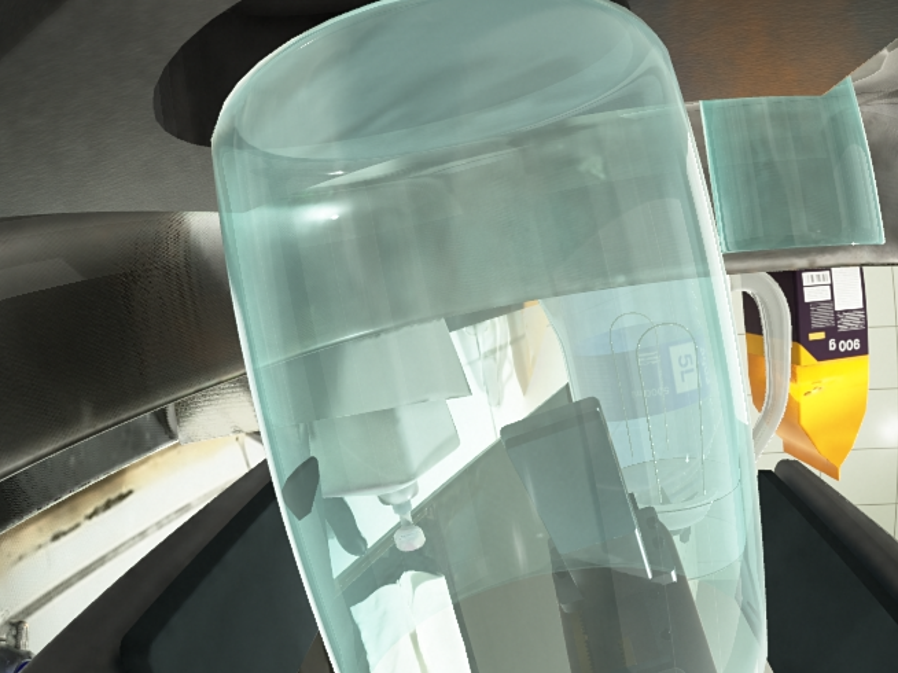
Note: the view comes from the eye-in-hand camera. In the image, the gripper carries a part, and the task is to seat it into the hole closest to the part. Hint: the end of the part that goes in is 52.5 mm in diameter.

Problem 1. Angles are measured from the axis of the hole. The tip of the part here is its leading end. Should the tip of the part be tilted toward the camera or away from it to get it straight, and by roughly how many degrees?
Toward the camera, 3°

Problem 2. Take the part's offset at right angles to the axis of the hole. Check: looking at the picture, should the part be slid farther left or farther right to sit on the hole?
Farther left

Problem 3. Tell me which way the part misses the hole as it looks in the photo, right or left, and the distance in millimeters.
Right, 4.4 millimeters
